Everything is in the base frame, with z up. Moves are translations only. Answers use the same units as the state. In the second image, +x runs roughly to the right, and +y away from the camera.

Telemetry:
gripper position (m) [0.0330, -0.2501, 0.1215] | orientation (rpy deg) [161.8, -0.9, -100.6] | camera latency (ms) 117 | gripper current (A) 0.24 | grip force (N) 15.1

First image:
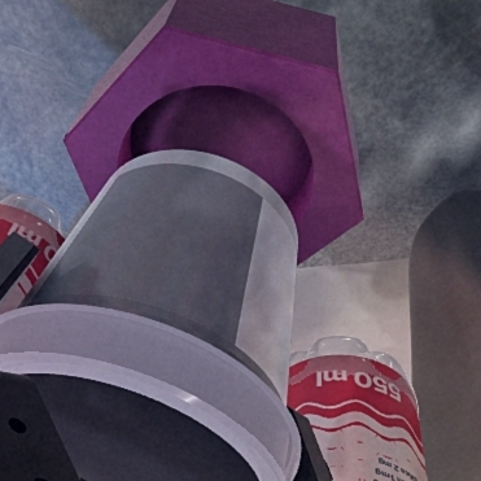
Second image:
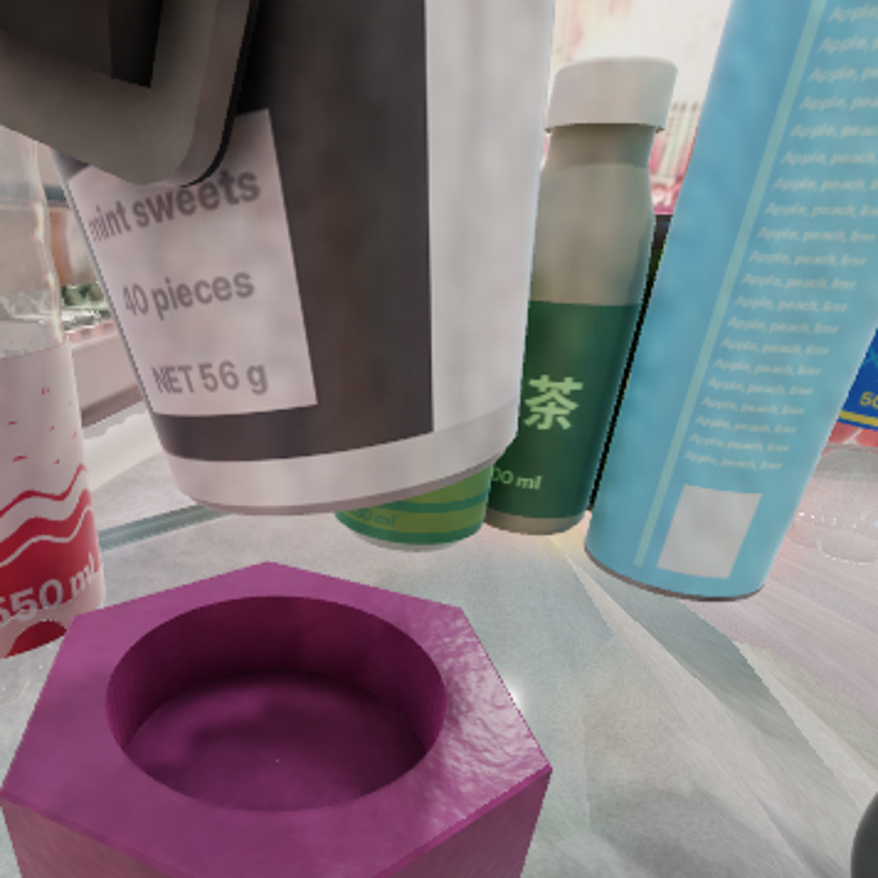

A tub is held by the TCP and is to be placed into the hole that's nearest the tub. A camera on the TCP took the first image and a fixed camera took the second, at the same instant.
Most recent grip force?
15.1 N

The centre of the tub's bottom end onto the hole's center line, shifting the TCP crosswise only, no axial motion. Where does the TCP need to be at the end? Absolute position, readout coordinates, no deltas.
[0.0238, -0.2539, 0.1215]

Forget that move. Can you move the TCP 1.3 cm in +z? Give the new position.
[0.0330, -0.2501, 0.1345]
